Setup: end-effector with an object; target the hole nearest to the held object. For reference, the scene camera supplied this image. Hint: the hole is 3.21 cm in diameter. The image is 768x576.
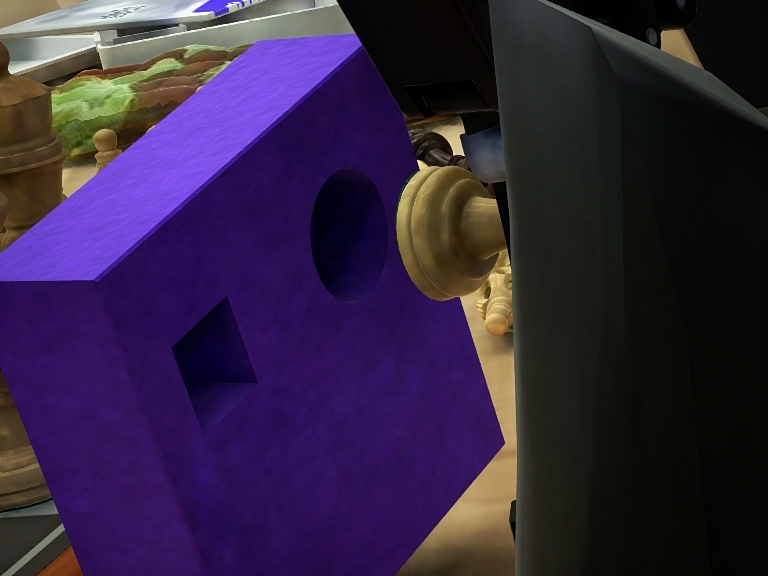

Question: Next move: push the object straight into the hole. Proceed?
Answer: Not yet. Swing the object's tail end 5° toward the bottom of the picture, pivoting on its leading end. Then guide it straight in.
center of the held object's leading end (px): (432, 233)
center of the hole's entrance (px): (350, 234)
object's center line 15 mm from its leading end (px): (487, 226)
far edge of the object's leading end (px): (469, 232)
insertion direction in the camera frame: [-0.83, 0.01, 0.56]
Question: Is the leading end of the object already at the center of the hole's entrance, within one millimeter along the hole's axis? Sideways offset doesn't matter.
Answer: no
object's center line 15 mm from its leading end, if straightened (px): (488, 232)
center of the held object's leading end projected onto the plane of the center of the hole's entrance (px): (350, 235)
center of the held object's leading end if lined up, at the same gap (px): (432, 233)
